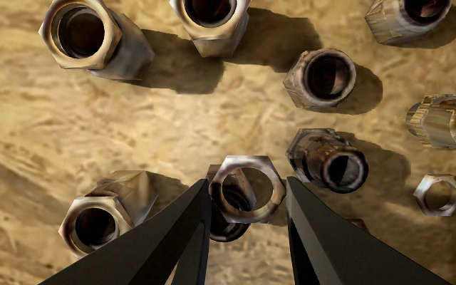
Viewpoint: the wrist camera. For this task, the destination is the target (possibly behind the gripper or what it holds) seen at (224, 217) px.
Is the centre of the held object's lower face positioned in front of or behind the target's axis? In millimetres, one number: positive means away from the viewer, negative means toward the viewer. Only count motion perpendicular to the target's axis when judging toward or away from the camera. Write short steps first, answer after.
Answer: Leading end at [247, 188], target at [224, 217]
Gap along the axis ≈ 6.4 mm
Pushed straight on, it lands at [246, 183]
Its miss has a component of 31.6 px toward the viewer
Scale that way ≈ 2.45 px/mm
Offset = 31.6 / 2.45 = 12.9 mm
Answer: -12.9
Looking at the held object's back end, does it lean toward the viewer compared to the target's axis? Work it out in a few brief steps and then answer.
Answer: If it were straight, the held object would be seen about 16° from end-on
It's seen about 24° from end-on
Its back end leans 24 - 16 = 8° away from the viewer, so its leading end points toward the viewer
Answer: No
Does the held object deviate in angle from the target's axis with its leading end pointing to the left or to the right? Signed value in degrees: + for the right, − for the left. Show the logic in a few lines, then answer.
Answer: Leading end at [247, 188]
10 mm back along its center line: [246, 199]
If it were straight, that would be at [249, 196]
The difference has a component of 3.0 px to the left
At about 2.96 px/mm, that's 3.0 / 2.96 = 1.0 mm
Its back end leans asin(1.0 / 10) = 6° that way, so its leading end points to the right
Answer: 6
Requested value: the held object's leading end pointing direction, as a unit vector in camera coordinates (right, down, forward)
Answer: [0.08, -0.26, 0.96]
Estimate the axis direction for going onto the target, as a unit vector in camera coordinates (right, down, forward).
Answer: [-0.01, -0.12, 0.99]
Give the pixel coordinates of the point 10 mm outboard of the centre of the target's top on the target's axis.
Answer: [223, 227]
